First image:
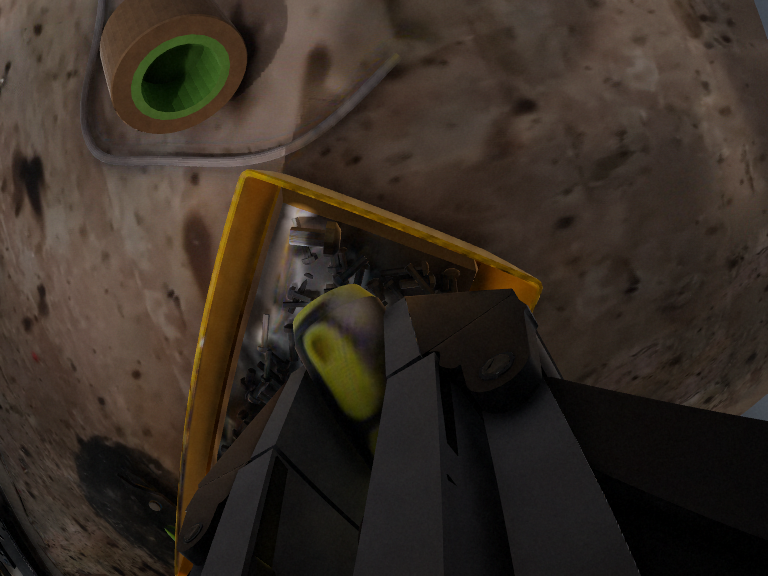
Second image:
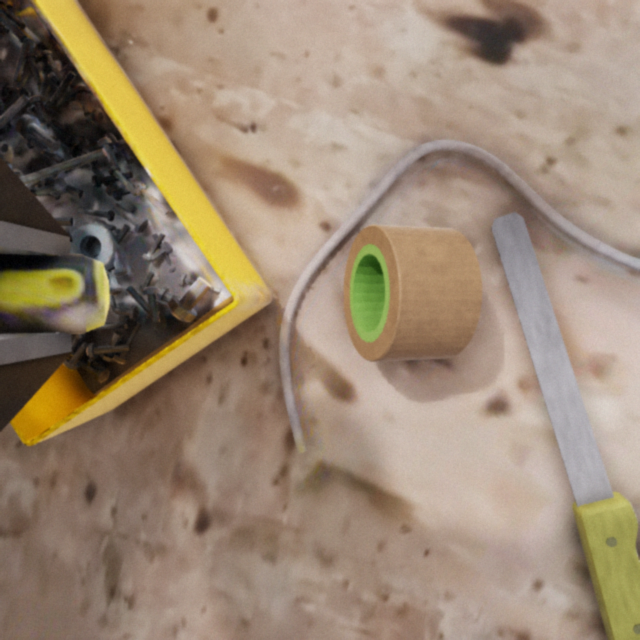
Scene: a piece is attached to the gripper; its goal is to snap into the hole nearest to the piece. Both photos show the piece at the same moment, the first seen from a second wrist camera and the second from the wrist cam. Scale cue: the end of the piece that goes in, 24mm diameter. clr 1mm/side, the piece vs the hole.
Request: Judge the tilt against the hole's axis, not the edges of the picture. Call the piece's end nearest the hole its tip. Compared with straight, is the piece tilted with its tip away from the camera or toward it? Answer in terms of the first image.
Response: It's tilted with its tip away from the camera.

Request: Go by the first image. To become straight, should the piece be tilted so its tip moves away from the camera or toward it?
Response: It should be tilted so its tip moves toward the camera.

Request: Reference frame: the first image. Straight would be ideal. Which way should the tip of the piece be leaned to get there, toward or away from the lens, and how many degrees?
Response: Toward the lens, 5.3°

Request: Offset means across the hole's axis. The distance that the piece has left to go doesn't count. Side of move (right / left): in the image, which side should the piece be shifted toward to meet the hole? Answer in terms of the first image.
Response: Left

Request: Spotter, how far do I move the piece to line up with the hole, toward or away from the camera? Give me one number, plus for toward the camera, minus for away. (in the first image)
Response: +13 mm
